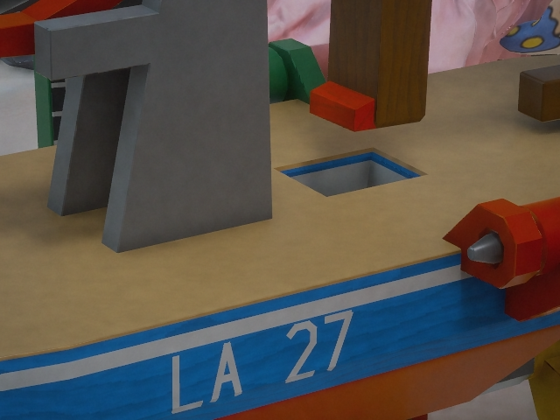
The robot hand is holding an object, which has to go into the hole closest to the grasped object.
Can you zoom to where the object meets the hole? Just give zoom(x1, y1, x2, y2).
zoom(180, 0, 460, 280)
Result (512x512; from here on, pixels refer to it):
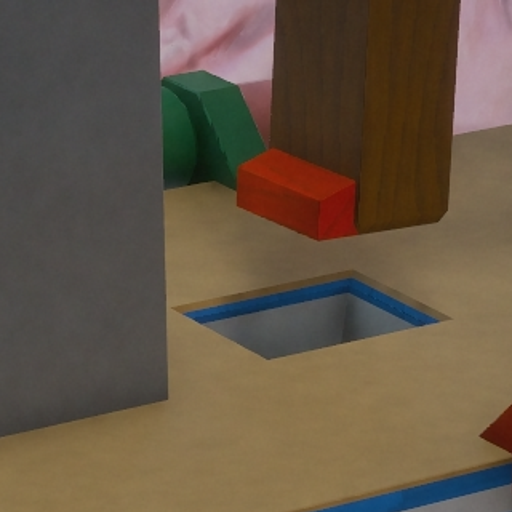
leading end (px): [338, 214]
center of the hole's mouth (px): [311, 313]
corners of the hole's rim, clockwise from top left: [172, 307], [352, 270], [451, 318], [268, 359]
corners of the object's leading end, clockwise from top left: [231, 205], [355, 187], [446, 224], [320, 243]
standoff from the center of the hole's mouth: 15.0 mm
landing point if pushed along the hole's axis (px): [335, 314]
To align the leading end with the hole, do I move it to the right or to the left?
left
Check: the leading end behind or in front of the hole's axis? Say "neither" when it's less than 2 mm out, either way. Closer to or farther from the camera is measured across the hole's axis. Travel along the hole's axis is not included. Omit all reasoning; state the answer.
neither
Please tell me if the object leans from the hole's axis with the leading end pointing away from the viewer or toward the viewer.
toward
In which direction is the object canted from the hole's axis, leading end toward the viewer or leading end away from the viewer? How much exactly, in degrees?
toward, 2.8°
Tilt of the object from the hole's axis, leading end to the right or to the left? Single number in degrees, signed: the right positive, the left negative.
-1.2
